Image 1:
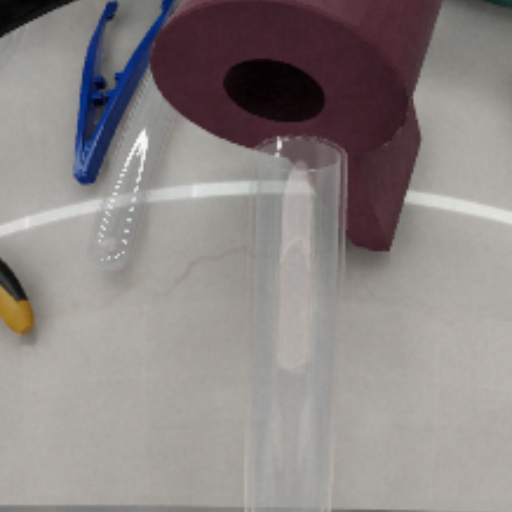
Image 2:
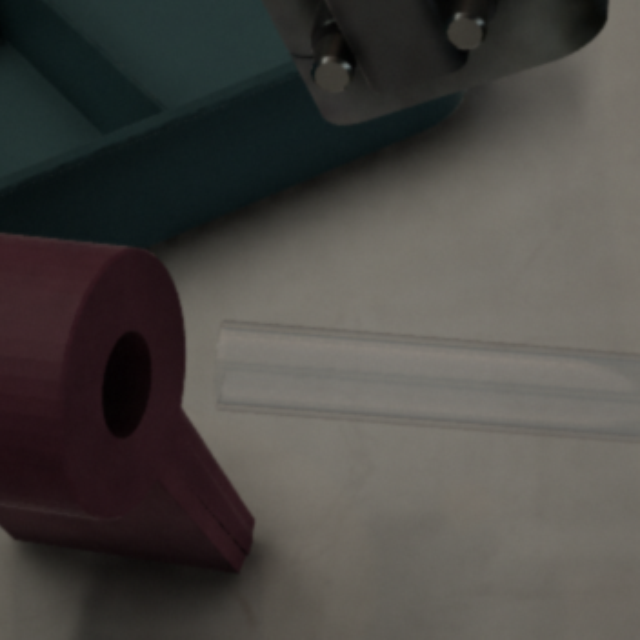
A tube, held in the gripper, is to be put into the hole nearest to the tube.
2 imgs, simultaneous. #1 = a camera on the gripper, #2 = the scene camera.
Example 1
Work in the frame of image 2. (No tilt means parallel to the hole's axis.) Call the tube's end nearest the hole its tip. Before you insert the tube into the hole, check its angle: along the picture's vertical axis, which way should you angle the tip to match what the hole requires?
Up
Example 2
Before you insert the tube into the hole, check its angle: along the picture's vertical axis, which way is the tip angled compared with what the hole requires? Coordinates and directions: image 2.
Down
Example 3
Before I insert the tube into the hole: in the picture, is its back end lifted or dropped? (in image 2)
Lifted
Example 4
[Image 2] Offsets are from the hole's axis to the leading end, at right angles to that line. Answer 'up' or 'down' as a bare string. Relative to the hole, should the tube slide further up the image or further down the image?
down
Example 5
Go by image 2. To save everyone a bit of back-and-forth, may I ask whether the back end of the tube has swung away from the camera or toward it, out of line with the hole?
Away
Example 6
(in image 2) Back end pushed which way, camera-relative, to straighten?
Toward the camera.
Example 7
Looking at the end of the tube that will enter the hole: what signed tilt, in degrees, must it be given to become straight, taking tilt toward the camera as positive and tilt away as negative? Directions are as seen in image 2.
-17°
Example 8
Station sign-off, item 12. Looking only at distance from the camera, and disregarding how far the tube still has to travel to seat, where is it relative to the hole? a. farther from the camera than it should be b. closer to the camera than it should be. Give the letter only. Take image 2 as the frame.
a
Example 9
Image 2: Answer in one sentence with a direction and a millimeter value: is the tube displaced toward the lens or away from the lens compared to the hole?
It is displaced 6.0 mm away from the lens.
